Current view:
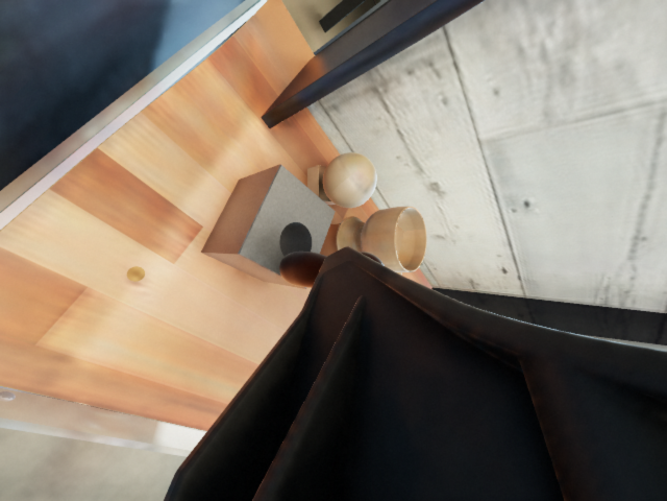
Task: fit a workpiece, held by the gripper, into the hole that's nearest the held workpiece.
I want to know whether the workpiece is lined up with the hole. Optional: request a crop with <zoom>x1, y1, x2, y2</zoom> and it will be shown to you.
<zoom>250, 190, 420, 360</zoom>
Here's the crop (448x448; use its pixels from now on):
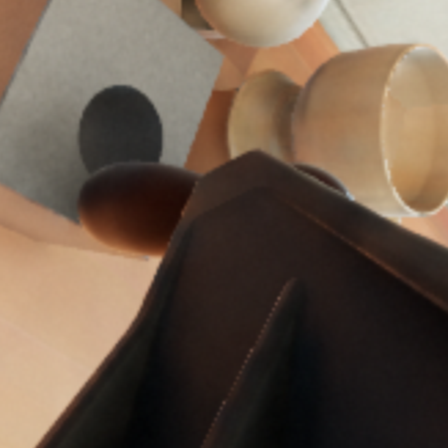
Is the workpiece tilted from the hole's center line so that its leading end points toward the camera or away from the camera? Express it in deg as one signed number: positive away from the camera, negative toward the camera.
13
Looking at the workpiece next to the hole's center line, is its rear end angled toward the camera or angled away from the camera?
toward
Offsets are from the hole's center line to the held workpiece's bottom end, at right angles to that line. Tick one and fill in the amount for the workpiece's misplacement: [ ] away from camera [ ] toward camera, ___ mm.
Toward camera, 5.5 mm
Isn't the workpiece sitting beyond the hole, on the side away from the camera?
No
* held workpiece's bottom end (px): (112, 205)
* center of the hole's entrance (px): (122, 138)
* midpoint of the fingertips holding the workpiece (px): (272, 198)
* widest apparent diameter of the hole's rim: 106 px
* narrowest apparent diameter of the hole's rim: 85 px
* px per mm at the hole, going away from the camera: 3.5
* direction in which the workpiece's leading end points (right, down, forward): [-0.53, 0.01, 0.85]
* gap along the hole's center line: 4.7 mm
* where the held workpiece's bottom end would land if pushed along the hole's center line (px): (100, 203)
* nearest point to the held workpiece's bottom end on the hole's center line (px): (135, 138)
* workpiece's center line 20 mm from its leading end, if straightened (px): (173, 210)
